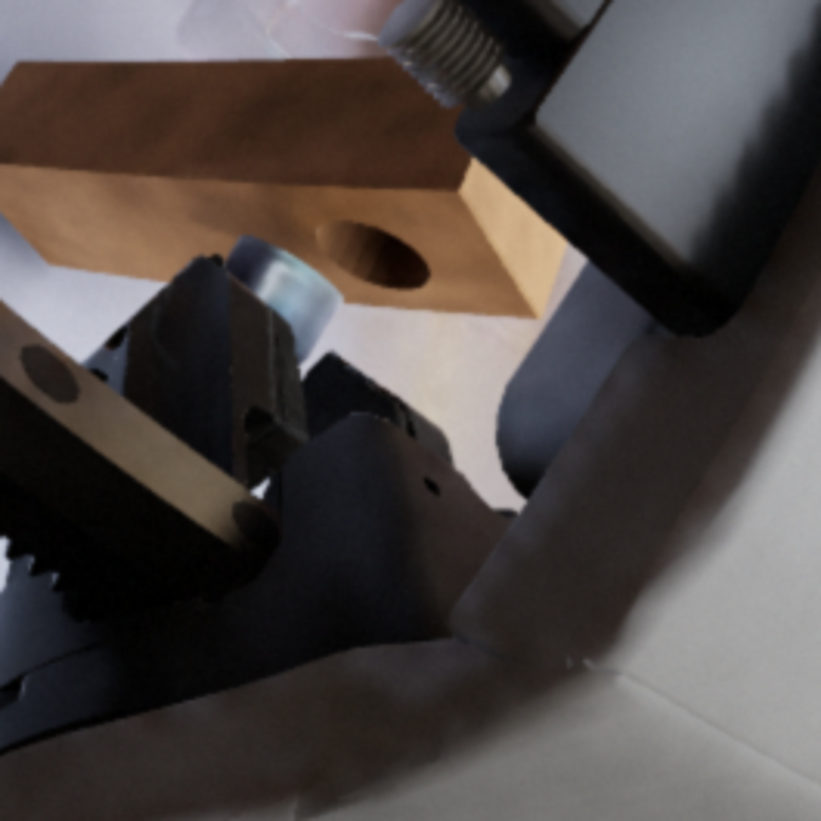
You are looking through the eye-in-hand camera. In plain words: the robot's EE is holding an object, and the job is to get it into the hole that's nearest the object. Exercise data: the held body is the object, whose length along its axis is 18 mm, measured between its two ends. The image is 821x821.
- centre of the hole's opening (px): (372, 256)
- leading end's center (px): (291, 268)
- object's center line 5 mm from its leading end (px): (273, 297)
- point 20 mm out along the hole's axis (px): (321, 371)
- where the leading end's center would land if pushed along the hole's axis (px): (309, 230)
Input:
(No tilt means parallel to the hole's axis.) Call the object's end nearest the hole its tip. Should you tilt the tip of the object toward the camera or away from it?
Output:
away
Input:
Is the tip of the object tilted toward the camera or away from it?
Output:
toward
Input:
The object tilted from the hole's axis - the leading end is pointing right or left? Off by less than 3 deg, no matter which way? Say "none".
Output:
right
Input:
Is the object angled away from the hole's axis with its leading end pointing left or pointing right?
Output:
right
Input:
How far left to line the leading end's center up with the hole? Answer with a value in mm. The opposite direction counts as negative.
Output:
-10
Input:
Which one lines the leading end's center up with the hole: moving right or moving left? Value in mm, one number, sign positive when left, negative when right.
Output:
-10
